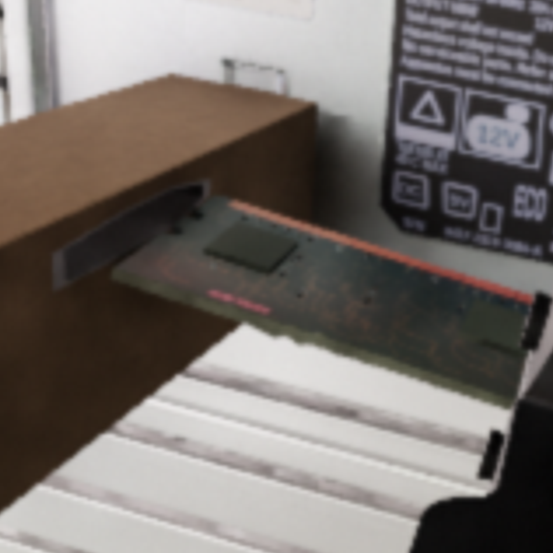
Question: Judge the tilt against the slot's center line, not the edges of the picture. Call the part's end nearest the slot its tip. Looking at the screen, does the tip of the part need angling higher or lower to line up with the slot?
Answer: Lower
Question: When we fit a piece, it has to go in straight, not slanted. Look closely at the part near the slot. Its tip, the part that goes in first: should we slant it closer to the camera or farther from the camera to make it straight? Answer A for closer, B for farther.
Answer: B
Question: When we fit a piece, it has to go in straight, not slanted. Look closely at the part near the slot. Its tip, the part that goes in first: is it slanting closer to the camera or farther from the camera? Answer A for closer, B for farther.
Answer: A
